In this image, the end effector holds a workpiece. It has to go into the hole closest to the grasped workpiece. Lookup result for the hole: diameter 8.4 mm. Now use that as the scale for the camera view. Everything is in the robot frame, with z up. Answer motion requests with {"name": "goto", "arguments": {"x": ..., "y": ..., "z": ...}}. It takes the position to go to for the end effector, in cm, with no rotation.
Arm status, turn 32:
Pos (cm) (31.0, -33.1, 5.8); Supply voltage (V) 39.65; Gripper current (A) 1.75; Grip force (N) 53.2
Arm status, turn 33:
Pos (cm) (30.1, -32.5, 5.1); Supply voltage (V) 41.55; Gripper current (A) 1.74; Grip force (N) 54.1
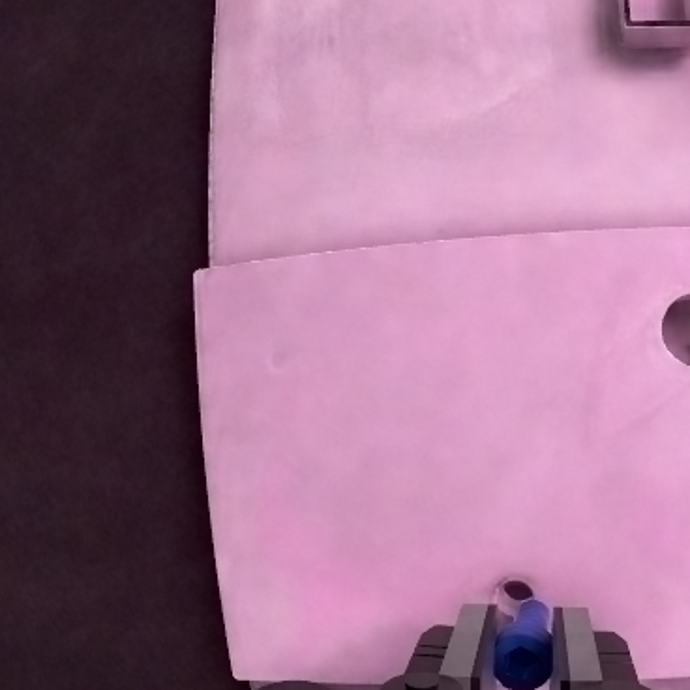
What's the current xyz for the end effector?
(30.1, -32.5, 5.1)
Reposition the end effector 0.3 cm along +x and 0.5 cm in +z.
{"name": "goto", "arguments": {"x": 30.4, "y": -32.5, "z": 5.6}}
